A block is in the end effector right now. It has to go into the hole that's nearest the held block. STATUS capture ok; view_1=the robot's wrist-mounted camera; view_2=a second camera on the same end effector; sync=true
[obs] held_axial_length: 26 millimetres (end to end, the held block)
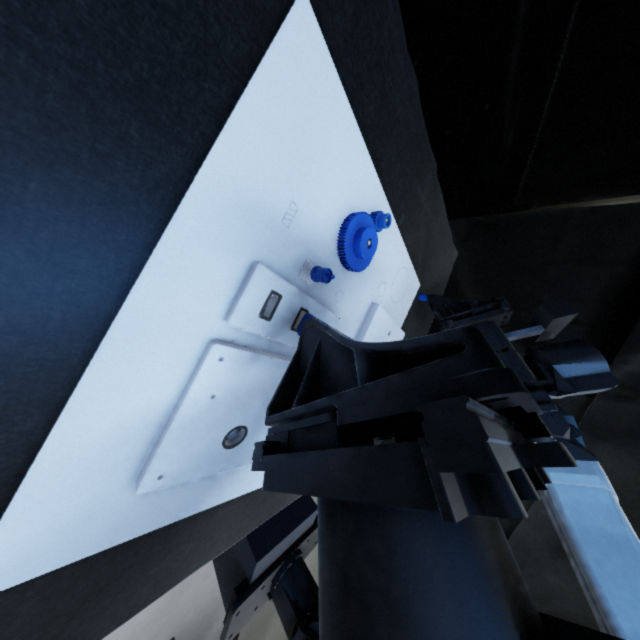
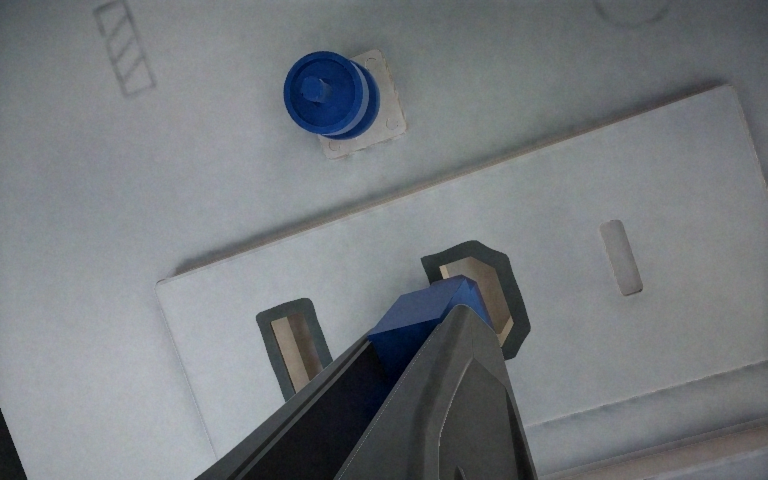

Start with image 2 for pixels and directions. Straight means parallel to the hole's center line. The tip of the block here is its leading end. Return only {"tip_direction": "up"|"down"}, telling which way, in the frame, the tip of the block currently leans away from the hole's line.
{"tip_direction": "up"}

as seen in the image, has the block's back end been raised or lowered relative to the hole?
it's been lowered.

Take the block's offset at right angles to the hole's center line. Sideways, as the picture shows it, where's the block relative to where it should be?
Too far left

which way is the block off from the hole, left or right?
left

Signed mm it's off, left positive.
1.9 mm

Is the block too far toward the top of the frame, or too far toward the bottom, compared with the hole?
Too far toward the bottom

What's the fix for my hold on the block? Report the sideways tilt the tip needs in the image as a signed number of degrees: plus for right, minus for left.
-11°

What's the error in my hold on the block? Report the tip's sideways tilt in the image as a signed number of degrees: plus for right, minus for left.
11°
